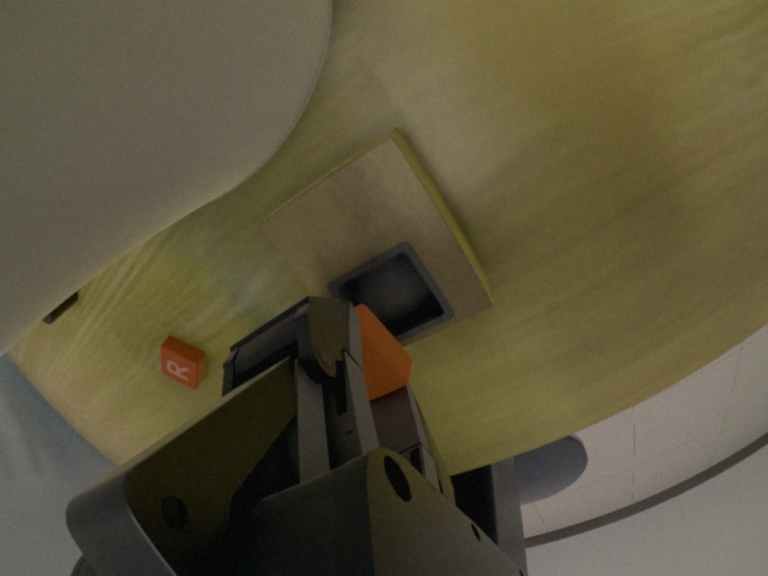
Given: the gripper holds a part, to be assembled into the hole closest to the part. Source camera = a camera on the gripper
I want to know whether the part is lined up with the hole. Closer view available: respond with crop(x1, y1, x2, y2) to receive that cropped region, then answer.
crop(200, 200, 450, 450)
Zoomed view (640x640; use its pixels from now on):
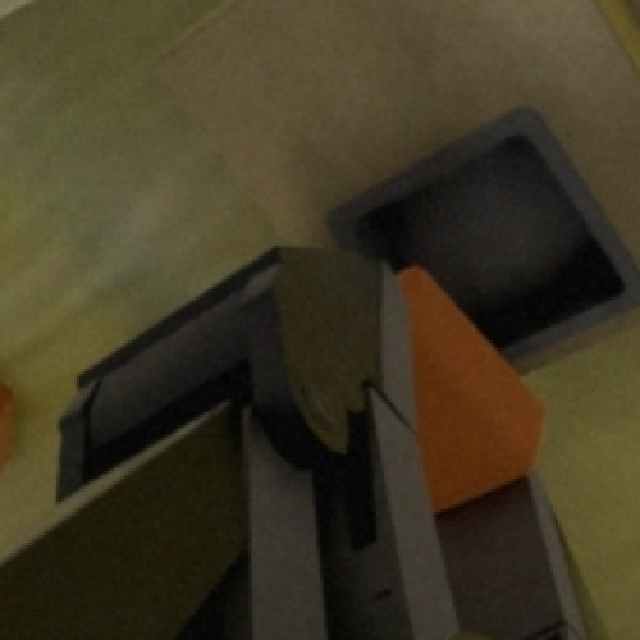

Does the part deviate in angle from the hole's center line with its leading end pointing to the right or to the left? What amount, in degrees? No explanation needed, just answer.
6 degrees right

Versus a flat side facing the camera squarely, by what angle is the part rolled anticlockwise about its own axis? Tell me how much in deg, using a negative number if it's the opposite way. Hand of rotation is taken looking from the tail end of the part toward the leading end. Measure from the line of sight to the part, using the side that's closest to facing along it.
-31

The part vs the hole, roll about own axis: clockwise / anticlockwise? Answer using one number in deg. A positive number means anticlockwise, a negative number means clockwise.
7

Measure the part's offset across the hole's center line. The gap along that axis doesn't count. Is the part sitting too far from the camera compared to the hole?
Yes

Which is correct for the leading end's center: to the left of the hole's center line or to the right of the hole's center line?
left

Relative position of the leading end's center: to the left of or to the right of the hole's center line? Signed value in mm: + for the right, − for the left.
-8.2
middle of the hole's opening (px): (489, 258)
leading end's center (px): (410, 379)
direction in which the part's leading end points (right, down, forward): [0.20, -0.47, 0.86]
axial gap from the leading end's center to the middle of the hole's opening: 20.2 mm
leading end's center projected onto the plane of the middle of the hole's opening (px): (429, 302)
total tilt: 6 degrees
